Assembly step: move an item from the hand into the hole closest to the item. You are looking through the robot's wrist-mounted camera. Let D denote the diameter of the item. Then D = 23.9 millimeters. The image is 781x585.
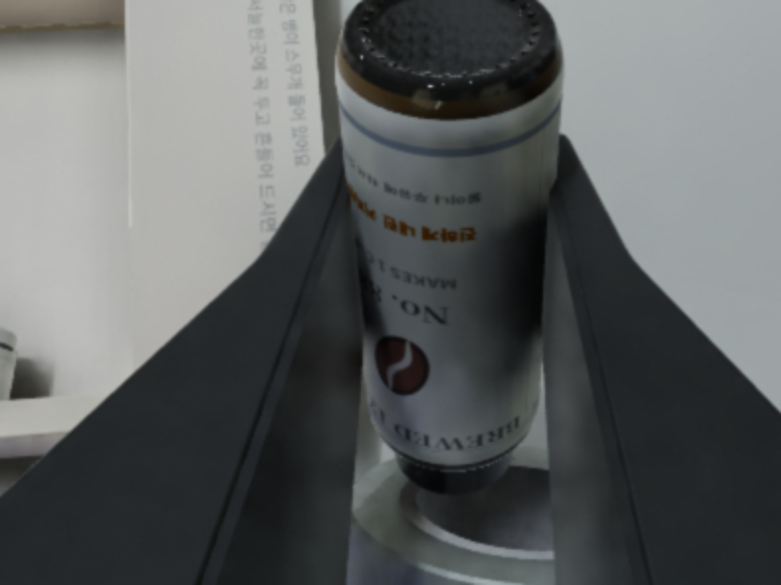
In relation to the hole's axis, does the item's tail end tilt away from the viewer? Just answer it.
No

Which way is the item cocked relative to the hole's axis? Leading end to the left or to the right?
Right

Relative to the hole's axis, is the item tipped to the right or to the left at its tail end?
Left

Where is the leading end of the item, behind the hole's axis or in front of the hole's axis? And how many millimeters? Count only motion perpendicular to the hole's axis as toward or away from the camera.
Behind, 5.9 mm

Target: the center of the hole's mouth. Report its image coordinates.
[521, 504]

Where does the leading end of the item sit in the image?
[453, 443]

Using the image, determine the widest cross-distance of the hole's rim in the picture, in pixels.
210 px

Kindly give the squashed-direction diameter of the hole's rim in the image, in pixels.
83 px

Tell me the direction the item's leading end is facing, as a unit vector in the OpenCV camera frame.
[-0.01, 0.73, 0.69]

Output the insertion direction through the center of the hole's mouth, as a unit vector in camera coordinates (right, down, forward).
[-0.07, 0.98, 0.17]

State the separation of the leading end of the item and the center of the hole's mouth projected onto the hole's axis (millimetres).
6.0 mm

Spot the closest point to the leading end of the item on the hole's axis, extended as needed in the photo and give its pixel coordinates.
[524, 464]
